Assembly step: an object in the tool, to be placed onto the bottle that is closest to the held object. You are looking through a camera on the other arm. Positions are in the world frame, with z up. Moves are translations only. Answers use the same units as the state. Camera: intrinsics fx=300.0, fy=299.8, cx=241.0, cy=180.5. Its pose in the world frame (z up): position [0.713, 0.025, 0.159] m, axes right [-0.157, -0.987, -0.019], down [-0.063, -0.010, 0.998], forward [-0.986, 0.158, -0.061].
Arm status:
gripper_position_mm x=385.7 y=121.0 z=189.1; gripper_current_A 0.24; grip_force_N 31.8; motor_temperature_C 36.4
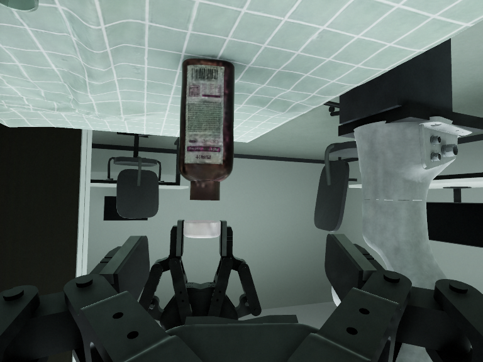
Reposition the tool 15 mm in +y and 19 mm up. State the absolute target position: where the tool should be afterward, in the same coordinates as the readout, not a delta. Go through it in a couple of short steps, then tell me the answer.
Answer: Now at x=385.7 y=121.0 z=189.1
Move by x=0.0 y=15.0 z=19.0
x: 385.7 + 0.0 = 385.7
y: 121.0 + 15.0 = 136.0
z: 189.1 + 19.0 = 208.1
Final answer: x=385.7 y=136.0 z=208.1
